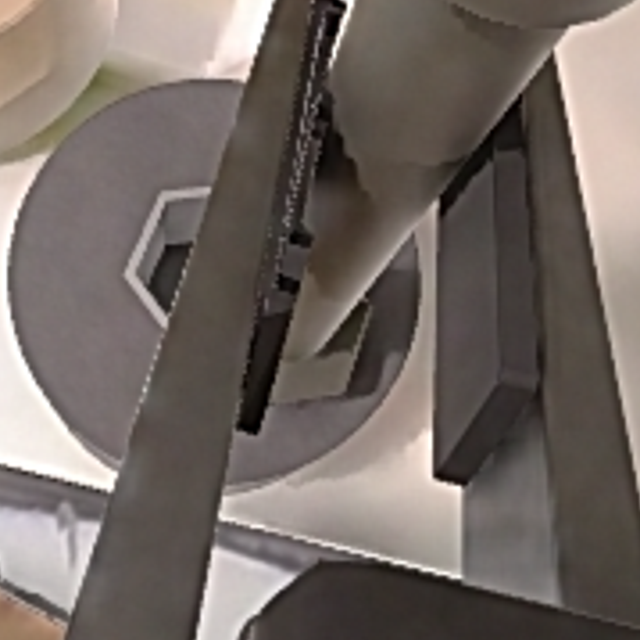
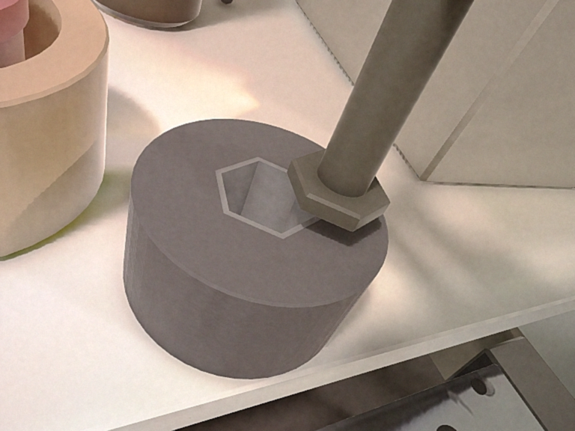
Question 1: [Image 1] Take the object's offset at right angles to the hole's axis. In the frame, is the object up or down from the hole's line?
It's down from the line in the frame.
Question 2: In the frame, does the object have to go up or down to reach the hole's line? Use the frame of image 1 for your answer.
It has to go up in the frame.
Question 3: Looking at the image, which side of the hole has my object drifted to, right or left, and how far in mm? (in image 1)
Right, 12.5 mm
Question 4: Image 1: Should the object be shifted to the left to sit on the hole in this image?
Yes
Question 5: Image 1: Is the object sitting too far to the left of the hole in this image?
No
